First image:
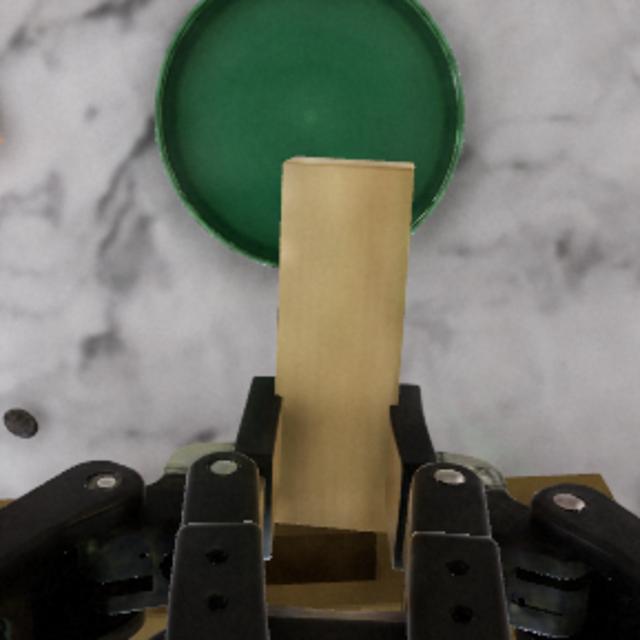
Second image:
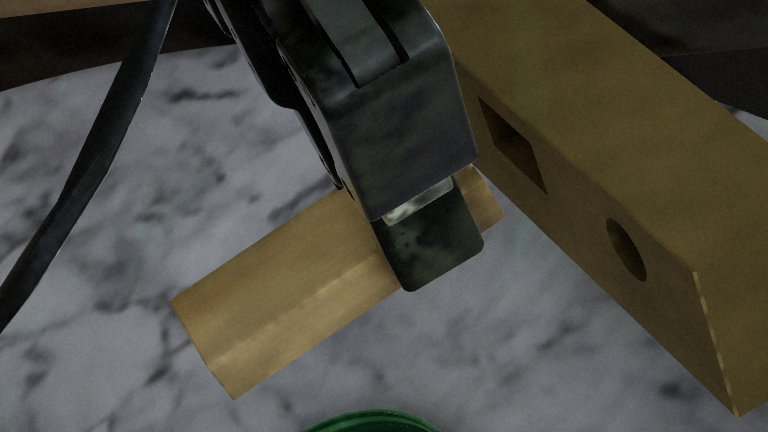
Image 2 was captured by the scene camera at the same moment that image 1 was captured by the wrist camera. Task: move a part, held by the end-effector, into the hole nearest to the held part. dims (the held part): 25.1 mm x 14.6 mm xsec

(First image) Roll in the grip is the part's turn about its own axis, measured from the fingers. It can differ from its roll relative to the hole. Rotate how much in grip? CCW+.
+6°

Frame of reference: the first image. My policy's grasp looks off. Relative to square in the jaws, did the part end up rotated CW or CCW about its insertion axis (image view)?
CW

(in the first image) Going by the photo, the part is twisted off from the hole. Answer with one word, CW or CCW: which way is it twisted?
CW

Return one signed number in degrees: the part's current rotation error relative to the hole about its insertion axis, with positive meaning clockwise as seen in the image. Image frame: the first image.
8

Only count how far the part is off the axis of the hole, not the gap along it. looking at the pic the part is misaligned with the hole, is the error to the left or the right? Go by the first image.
to the right

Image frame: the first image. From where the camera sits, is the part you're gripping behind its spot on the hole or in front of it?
Behind

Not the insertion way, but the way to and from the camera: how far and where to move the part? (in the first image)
2 mm closer to the camera

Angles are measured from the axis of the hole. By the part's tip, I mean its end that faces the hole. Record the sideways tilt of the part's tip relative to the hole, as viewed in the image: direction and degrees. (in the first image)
Left, 5°

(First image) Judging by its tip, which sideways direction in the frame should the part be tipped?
Right

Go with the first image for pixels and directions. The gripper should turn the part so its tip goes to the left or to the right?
So the tip goes to the right.

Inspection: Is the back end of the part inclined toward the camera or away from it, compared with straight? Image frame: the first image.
The back end is inclined 9° away from the camera.

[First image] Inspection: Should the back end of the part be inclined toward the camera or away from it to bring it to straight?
The back end should be inclined 9° toward the camera.
